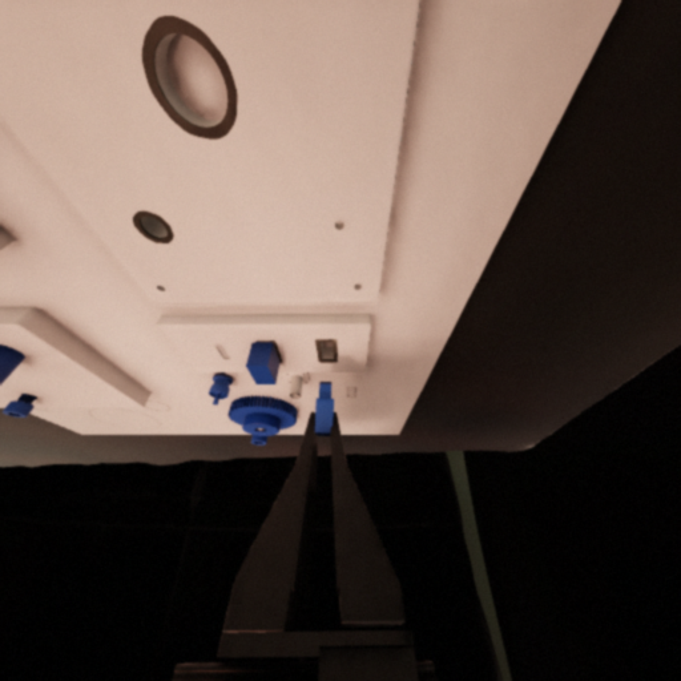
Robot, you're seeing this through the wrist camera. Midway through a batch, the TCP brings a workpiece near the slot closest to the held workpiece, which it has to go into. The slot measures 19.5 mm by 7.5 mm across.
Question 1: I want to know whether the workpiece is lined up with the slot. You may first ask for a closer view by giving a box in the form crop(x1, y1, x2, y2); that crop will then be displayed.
crop(260, 300, 400, 440)
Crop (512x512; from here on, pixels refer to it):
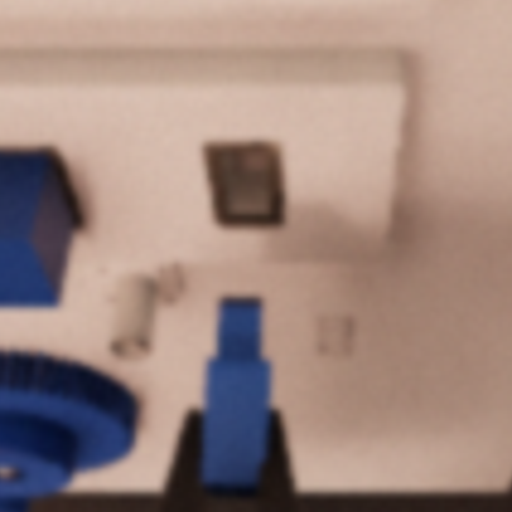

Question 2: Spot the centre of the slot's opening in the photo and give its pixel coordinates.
(246, 187)

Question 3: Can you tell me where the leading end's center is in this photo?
(238, 317)

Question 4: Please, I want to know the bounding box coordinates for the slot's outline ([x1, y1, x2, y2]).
[219, 152, 270, 219]

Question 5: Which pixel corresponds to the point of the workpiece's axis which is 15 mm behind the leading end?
(235, 413)

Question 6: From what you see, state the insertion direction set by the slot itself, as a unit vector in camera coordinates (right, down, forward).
[0.00, -0.79, 0.61]

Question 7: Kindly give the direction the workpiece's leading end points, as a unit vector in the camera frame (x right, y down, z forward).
[0.01, -0.87, 0.49]

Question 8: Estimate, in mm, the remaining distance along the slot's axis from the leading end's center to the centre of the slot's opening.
21 mm

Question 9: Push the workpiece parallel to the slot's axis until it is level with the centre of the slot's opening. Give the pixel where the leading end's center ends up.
(243, 207)

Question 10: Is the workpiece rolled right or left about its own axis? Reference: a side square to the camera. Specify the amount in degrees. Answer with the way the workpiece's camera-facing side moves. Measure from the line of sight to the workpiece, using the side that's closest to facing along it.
1.8° right

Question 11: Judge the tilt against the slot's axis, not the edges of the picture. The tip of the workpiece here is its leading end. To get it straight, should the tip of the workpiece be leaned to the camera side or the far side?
Lean it 8.1° to the far side.

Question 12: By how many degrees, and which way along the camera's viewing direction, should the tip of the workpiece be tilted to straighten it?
8.1° away from the camera

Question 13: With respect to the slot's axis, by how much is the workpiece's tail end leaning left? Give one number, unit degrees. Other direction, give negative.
-0.5

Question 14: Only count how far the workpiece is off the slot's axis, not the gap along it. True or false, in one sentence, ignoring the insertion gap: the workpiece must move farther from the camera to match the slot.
False, it must not move farther from the camera.
